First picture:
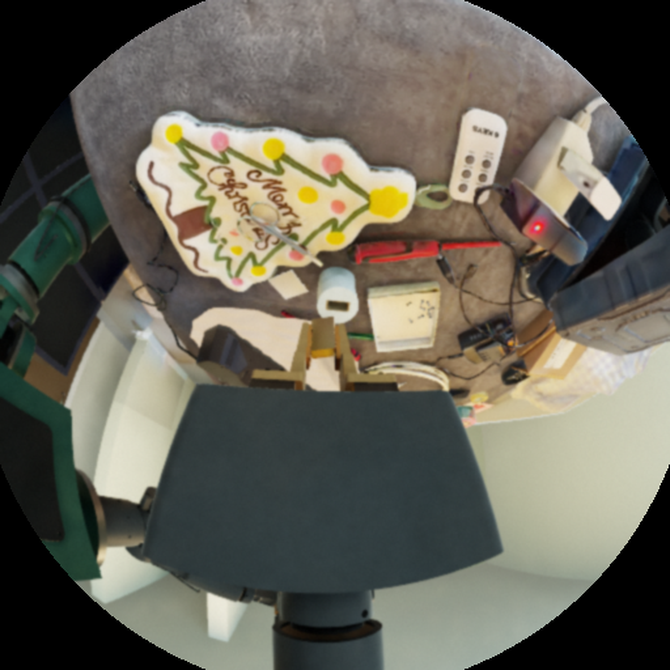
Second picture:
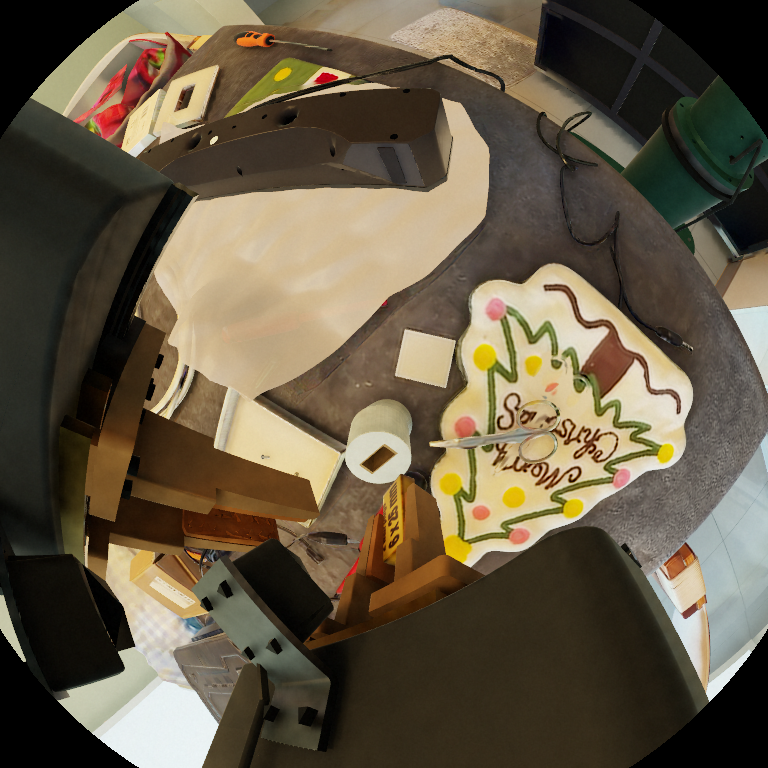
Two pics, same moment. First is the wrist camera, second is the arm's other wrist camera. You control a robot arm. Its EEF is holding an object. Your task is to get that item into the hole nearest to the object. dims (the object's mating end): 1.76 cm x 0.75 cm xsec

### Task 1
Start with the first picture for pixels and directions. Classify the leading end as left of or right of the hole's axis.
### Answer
Left
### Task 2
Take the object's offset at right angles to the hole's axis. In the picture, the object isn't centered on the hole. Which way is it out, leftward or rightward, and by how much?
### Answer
Leftward, 13.0 mm
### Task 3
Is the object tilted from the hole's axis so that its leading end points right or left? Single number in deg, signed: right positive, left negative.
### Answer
-1
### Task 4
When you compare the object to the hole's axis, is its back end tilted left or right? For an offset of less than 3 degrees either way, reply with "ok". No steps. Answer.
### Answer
ok
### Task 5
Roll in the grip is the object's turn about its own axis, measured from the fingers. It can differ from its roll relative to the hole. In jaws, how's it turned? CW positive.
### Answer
-11°
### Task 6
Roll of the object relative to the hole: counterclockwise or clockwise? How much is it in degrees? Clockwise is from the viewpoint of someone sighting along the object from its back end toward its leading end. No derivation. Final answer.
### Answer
Counterclockwise, 14 degrees
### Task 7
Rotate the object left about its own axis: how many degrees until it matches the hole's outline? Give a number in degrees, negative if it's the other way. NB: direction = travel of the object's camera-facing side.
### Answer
-14
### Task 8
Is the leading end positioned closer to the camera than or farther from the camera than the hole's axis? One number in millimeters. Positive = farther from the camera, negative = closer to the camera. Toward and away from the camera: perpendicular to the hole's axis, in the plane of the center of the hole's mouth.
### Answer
-4.2
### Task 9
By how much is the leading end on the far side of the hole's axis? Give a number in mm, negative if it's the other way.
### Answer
-4.2
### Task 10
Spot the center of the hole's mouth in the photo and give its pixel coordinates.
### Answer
[337, 306]
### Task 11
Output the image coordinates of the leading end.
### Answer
[323, 321]
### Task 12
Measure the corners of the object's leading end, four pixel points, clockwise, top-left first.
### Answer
[311, 319], [333, 316], [334, 323], [313, 326]
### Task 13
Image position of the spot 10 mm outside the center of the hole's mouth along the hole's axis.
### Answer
[338, 311]
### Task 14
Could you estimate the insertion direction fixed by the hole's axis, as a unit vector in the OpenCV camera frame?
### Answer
[-0.04, -0.57, 0.82]
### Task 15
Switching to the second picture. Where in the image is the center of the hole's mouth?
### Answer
[378, 459]
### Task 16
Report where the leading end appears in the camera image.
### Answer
[398, 486]
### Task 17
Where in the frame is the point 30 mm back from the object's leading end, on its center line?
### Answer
[399, 534]
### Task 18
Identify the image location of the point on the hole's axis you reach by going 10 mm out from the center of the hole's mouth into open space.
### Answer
[377, 470]
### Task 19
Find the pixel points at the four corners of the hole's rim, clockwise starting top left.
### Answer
[361, 464], [383, 445], [395, 454], [372, 472]
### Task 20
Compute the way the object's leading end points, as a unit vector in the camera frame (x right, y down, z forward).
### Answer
[0.02, -0.40, 0.91]
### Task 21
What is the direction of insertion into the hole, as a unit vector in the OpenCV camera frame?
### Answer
[0.02, -0.40, 0.92]
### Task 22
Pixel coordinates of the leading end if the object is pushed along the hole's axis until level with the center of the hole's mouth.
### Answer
[396, 447]
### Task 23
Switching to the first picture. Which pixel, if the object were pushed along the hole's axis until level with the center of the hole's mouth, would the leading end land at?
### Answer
[323, 302]
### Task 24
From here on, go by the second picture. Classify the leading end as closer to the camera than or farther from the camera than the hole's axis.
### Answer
Closer
